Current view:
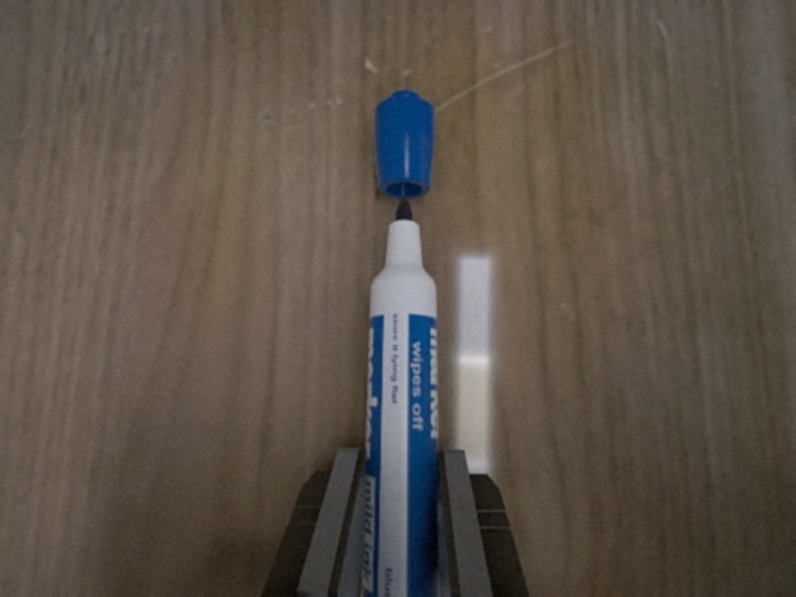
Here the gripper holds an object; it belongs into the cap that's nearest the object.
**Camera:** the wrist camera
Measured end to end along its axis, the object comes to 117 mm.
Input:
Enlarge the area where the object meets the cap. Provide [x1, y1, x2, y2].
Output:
[310, 140, 470, 300]
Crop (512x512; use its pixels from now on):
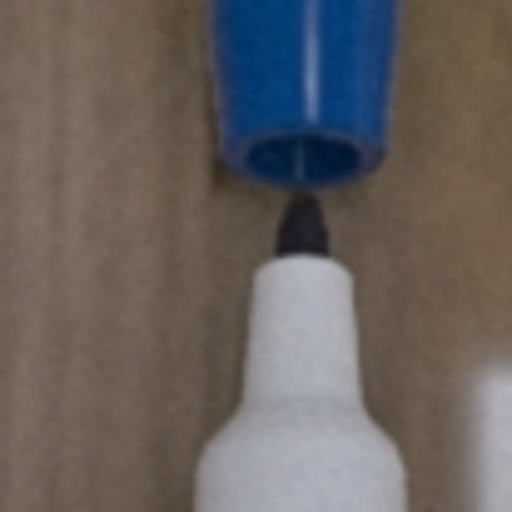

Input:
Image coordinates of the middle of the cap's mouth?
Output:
(303, 160)

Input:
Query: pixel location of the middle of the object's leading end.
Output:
(297, 191)

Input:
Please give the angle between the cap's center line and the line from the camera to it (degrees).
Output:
68°

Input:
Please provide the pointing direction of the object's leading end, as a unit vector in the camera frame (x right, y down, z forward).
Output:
[0.01, -0.97, 0.24]

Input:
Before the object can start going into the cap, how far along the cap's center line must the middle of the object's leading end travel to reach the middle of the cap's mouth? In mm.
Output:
2.3 mm

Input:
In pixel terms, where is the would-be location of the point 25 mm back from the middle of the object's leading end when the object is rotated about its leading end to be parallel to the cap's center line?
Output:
(296, 458)

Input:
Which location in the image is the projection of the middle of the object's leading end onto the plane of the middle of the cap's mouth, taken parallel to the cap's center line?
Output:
(297, 167)
